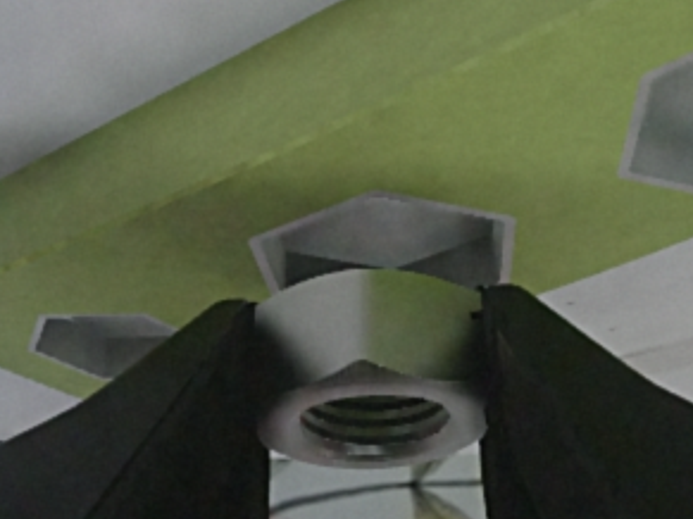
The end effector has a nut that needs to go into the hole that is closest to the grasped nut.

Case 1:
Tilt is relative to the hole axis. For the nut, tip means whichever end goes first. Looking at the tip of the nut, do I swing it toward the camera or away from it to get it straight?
Toward
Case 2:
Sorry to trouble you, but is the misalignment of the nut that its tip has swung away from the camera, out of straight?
Yes
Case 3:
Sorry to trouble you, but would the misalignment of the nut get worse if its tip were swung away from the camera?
Yes
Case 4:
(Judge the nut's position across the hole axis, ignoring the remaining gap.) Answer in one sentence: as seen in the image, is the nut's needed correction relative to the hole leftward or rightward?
Its needed correction is rightward.
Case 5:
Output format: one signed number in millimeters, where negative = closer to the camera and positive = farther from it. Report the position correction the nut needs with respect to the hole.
8.5
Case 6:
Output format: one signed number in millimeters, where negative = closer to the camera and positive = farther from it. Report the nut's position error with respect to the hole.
-8.5
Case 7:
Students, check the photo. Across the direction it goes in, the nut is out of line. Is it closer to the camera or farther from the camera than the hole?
Closer
